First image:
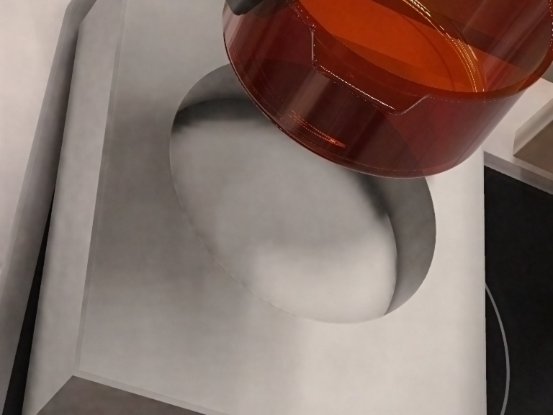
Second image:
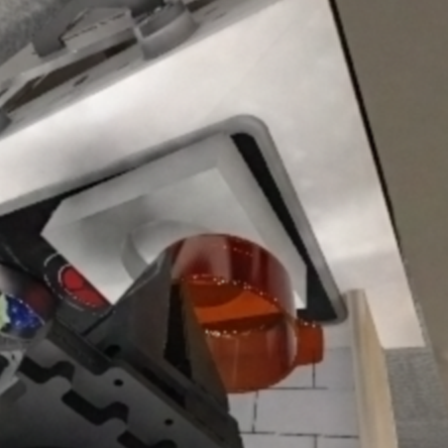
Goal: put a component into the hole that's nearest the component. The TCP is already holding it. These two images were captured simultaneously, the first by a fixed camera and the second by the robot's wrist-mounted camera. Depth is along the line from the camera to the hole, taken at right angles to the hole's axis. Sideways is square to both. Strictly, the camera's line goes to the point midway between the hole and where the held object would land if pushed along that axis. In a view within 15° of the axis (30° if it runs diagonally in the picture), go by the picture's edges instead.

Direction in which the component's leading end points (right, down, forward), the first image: [-0.38, 0.60, 0.71]
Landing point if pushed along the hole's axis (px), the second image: [224, 261]
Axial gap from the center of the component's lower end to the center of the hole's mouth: 20.1 mm
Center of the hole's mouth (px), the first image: [307, 186]
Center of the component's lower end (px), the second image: [219, 287]
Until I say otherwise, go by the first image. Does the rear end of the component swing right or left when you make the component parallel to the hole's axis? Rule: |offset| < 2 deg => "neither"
Right
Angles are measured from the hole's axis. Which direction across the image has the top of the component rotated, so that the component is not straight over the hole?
Left
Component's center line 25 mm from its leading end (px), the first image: [393, 6]
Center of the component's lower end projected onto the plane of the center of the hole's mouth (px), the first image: [319, 106]
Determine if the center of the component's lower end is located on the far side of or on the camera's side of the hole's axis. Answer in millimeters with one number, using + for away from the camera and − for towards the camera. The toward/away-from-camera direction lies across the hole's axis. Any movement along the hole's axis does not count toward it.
25.8
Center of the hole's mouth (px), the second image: [182, 268]
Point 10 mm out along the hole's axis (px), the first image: [324, 168]
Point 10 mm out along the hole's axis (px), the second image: [179, 280]
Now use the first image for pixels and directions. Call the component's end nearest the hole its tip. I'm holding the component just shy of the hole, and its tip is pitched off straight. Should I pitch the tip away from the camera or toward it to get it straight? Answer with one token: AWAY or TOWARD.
AWAY
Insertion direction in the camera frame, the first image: [-0.47, 0.48, 0.74]
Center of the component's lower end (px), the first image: [354, 68]
